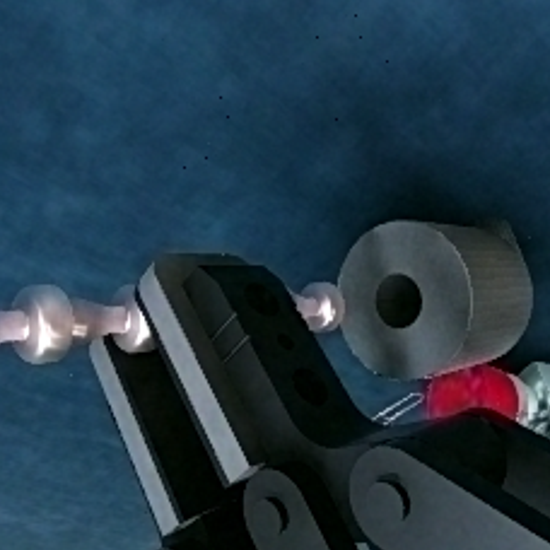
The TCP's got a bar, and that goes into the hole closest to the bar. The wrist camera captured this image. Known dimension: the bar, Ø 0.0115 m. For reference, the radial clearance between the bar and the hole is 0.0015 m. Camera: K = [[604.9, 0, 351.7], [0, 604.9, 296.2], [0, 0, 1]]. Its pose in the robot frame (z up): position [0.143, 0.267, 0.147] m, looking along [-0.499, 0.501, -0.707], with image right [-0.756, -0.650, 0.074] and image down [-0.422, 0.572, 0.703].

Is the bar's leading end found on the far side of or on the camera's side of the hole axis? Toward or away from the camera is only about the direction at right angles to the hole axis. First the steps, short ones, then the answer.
Leading end at (326, 306), hole at (397, 301)
Gap along the axis ≈ 24.2 mm
Pushed straight in, it lands at (385, 302)
Its miss has a component of 12.3 px away from the camera
Scale that way ≈ 3.16 px/mm
Offset = 12.3 / 3.16 = 3.9 mm
=> far side
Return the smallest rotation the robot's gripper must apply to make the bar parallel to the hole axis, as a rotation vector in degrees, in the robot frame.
[0, 0, 1]
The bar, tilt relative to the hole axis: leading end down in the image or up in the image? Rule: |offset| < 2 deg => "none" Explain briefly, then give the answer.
Leading end at (326, 306)
50 mm back along its center line: (135, 318)
If it were straight, that would be at (134, 321)
The difference has a component of 3.3 px up in the image
At about 5.98 px/mm, that's 3.3 / 5.98 = 0.6 mm
Its tail end leans asin(0.6 / 50) = 1° that way, so its leading end points down in the image
=> none
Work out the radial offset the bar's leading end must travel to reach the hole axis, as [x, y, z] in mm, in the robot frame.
[-1.0, -3.3, 1.7]
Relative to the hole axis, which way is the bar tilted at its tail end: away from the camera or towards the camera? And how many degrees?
0 deg
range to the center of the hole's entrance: 15.8 cm
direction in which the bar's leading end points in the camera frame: [0.61, -0.03, 0.79]
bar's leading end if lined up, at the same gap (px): (339, 305)
